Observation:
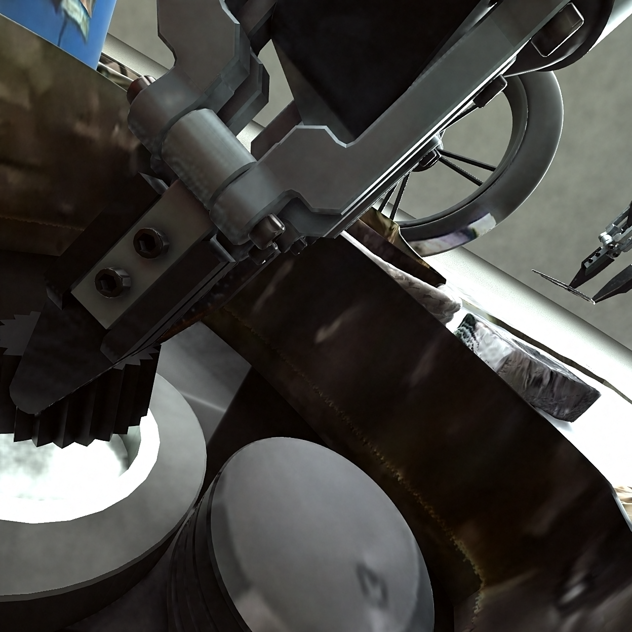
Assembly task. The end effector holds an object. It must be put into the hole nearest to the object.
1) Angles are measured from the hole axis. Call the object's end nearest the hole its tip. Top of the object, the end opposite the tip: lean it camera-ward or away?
Camera-ward

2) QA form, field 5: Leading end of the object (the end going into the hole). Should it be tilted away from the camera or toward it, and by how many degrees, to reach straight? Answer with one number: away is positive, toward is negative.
11.2°

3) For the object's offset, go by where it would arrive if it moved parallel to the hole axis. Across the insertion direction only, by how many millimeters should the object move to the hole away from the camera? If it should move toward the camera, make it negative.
-3.6 mm

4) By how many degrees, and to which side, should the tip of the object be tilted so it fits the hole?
9.7° to the left

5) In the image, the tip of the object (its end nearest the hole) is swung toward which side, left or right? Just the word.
right

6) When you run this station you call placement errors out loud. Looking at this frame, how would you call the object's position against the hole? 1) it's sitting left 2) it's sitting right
2

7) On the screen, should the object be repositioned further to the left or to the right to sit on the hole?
It should be repositioned further to the left.
